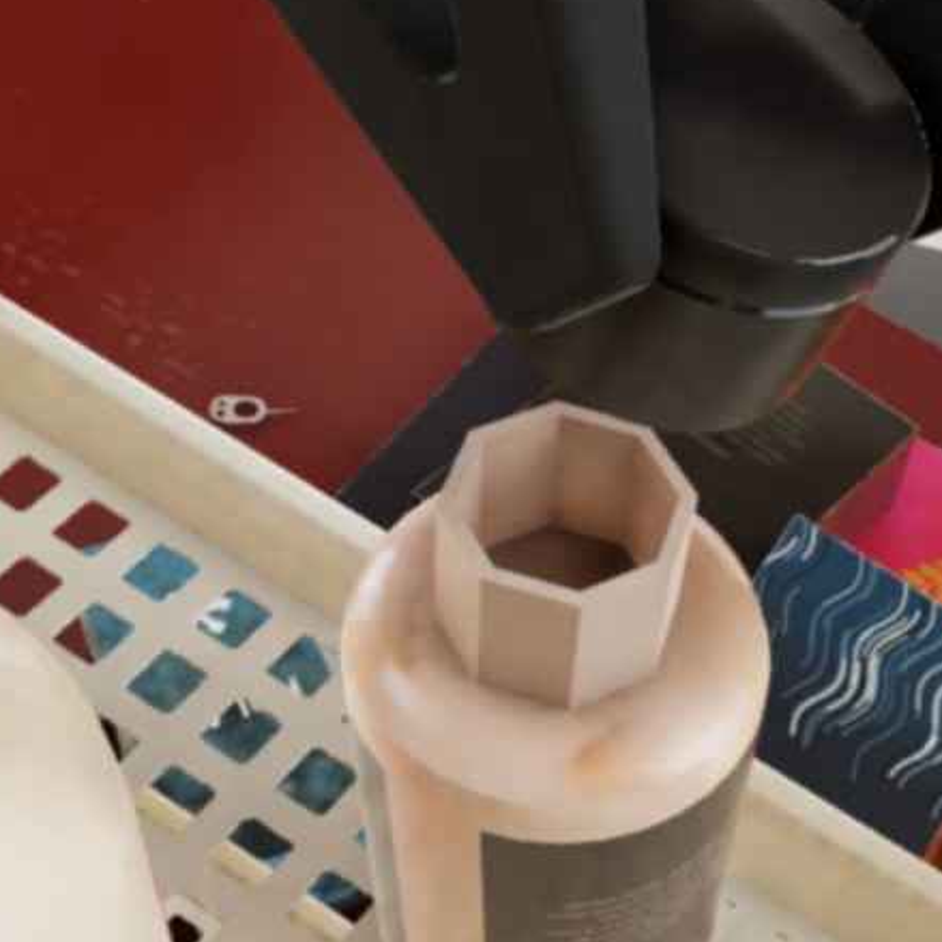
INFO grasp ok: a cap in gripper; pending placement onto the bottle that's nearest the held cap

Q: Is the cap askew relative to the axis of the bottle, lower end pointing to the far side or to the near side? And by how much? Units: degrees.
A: Far side, 4°

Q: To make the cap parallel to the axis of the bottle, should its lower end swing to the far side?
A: No

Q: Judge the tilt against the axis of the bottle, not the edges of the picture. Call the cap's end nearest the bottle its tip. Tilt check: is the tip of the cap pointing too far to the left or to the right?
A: left

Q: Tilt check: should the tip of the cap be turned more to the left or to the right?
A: right

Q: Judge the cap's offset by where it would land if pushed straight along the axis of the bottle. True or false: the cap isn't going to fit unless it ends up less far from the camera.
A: False

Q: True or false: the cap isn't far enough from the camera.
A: True

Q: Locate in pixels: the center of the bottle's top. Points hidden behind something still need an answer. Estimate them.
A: (568, 499)

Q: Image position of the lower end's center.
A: (647, 274)

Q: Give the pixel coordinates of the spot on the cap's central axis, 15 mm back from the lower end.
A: (733, 133)

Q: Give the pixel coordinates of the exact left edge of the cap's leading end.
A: (466, 213)

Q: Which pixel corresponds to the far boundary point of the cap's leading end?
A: (665, 142)

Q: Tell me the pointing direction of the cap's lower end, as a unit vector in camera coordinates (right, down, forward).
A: [-0.42, 0.49, 0.77]

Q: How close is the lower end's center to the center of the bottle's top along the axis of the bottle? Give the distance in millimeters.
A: 28.7 mm

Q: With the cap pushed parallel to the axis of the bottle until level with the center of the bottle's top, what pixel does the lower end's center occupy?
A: (613, 522)
